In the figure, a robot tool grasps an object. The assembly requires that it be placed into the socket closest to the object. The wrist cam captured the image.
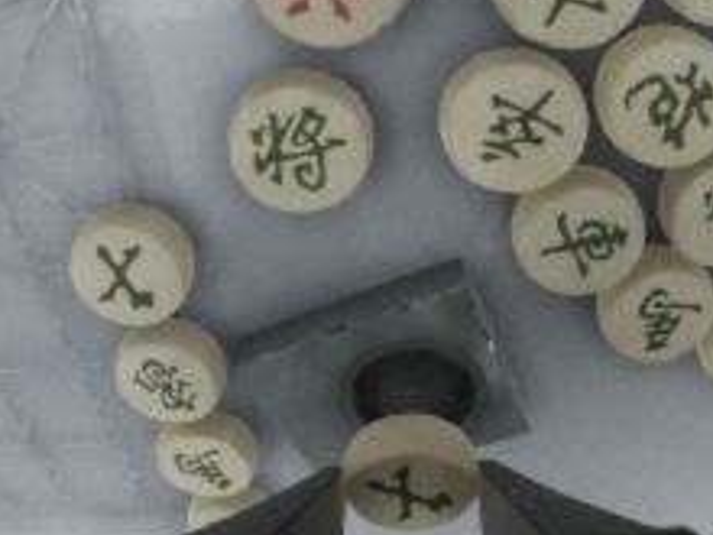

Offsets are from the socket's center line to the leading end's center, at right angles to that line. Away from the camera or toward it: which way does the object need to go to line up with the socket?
away
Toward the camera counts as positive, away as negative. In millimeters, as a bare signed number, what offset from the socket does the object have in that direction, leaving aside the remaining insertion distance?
5.2
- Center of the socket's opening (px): x=413, y=397
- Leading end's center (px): x=410, y=456
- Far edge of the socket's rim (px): x=413, y=440
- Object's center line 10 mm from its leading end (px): x=410, y=485
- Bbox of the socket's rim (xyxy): [350, 349, 475, 439]
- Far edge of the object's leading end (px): x=410, y=495
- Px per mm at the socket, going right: 3.2
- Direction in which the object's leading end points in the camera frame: [0.02, -0.70, 0.72]
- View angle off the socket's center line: 44°
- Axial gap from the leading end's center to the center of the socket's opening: 28.6 mm
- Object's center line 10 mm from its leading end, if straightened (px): x=410, y=485
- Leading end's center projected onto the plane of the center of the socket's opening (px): x=410, y=385
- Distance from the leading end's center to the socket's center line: 5.3 mm
